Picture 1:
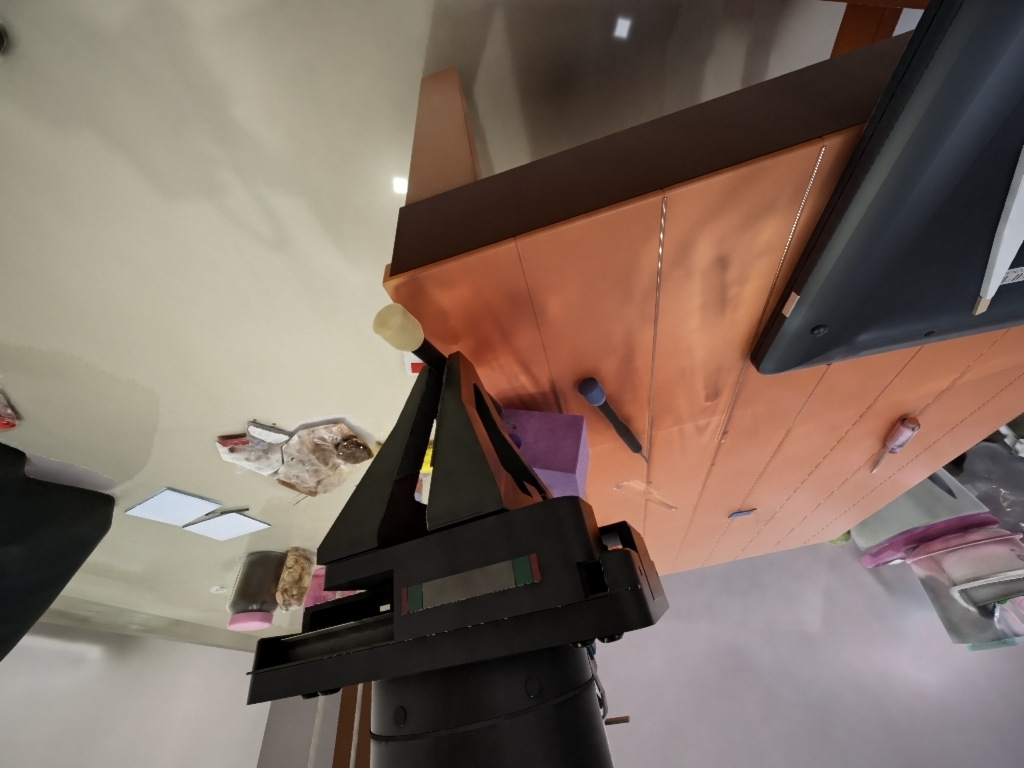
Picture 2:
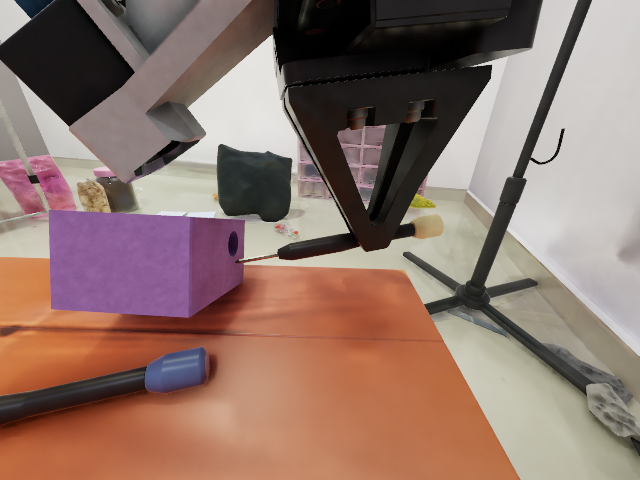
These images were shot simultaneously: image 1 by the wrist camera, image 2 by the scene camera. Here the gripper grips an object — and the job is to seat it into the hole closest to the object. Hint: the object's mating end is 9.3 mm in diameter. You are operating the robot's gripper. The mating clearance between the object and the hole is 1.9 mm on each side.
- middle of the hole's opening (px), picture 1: (510, 443)
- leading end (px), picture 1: (516, 428)
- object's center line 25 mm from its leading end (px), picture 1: (497, 413)
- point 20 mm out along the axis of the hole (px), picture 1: (501, 425)
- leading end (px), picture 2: (234, 262)
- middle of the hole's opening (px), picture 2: (233, 243)
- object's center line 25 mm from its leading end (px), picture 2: (283, 253)
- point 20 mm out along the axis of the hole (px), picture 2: (272, 245)
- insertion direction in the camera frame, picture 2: [-1.00, -0.05, 0.03]
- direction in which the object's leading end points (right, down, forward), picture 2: [-0.98, 0.18, -0.10]
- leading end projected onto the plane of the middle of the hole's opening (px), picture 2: (231, 262)
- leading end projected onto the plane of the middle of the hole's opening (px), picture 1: (516, 430)

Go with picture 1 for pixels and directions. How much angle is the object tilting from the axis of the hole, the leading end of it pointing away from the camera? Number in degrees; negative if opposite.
6

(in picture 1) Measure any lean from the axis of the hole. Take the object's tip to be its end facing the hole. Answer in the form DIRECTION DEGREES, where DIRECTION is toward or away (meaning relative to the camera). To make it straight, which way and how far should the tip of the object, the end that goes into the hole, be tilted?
toward 6

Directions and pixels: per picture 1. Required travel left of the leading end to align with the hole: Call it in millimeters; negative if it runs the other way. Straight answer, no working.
7

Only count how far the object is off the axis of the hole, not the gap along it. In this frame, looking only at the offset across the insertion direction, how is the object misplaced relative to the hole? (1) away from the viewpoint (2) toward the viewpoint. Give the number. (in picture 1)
1

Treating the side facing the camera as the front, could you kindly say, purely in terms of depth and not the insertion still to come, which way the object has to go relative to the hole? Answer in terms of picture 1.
Toward the front

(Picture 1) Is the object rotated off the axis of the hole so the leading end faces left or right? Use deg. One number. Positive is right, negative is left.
14

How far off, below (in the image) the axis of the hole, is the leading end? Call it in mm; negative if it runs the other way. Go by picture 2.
9
